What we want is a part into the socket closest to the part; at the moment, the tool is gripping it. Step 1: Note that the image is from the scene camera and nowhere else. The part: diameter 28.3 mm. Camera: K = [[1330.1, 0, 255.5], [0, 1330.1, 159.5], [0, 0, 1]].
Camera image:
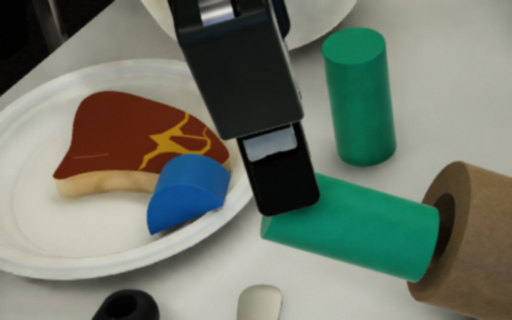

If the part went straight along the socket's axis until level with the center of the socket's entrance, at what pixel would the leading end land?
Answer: (442, 250)
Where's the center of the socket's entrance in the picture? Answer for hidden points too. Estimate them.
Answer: (437, 230)
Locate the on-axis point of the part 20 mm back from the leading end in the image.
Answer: (373, 230)
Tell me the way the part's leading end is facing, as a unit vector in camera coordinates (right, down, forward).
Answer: [0.95, 0.28, 0.12]
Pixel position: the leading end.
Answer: (425, 245)
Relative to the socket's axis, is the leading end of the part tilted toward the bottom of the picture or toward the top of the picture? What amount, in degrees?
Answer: 1° up
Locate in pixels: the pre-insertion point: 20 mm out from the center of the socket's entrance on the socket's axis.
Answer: (388, 215)
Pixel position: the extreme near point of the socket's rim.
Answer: (451, 234)
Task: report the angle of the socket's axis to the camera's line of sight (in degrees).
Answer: 69
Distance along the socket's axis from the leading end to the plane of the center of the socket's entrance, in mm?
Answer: 6.8 mm
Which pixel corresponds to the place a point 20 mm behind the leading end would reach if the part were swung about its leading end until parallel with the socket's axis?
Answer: (374, 229)
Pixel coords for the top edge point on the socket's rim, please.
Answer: (448, 192)
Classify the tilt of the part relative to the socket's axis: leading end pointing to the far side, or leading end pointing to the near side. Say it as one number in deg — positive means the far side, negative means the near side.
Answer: -5
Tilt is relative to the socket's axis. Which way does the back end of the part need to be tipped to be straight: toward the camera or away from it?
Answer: The back end needs to be tipped toward the camera.
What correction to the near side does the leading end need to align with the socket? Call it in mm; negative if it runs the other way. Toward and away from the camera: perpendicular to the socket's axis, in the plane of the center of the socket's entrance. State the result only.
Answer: -10.7
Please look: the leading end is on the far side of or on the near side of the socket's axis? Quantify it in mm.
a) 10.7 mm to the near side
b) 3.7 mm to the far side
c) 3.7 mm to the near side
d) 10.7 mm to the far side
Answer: a
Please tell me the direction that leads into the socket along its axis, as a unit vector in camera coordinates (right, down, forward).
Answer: [0.93, 0.29, 0.22]
